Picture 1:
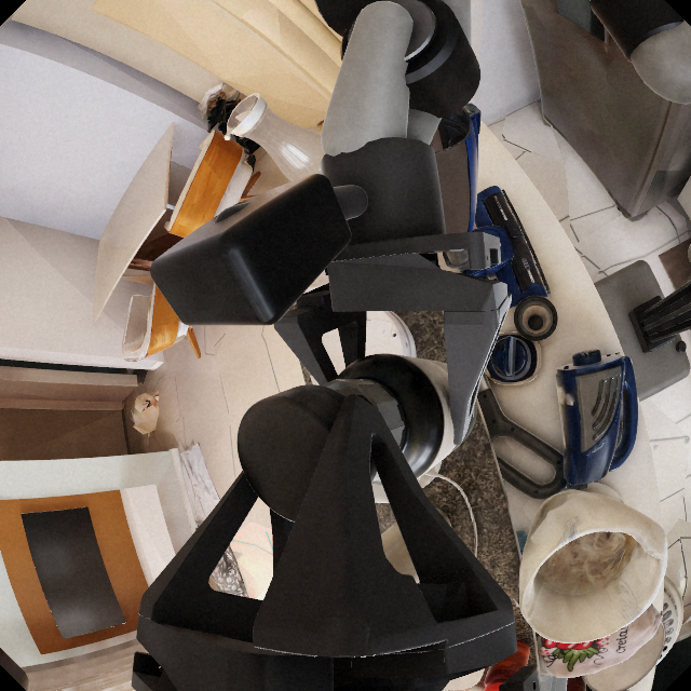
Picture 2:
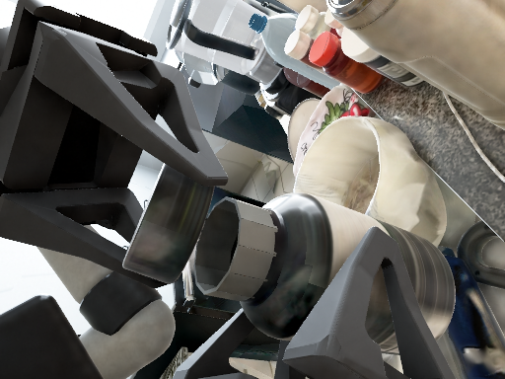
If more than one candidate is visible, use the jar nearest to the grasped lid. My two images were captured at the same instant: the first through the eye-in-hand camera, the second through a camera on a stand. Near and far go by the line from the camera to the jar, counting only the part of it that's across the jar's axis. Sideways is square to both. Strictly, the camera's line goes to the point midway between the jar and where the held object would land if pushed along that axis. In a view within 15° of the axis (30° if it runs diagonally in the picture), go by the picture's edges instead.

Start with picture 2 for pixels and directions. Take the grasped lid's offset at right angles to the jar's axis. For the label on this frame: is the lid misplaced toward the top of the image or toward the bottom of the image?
Top

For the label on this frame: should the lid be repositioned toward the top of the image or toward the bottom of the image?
Bottom

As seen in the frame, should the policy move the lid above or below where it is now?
Below

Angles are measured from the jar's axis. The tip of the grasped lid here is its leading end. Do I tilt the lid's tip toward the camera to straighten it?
No.

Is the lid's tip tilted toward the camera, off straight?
Yes.

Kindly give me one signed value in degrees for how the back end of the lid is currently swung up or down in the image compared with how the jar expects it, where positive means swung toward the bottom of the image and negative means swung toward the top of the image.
-6°

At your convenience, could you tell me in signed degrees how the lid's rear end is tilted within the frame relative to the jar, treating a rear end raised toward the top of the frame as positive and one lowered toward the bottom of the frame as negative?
+6°

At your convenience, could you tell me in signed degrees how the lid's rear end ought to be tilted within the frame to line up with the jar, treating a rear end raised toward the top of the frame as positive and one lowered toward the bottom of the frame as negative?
-6°

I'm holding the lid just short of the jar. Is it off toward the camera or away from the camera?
It's off away from the camera.

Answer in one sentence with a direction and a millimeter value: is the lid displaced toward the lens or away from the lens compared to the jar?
It is displaced 1.4 mm away from the lens.
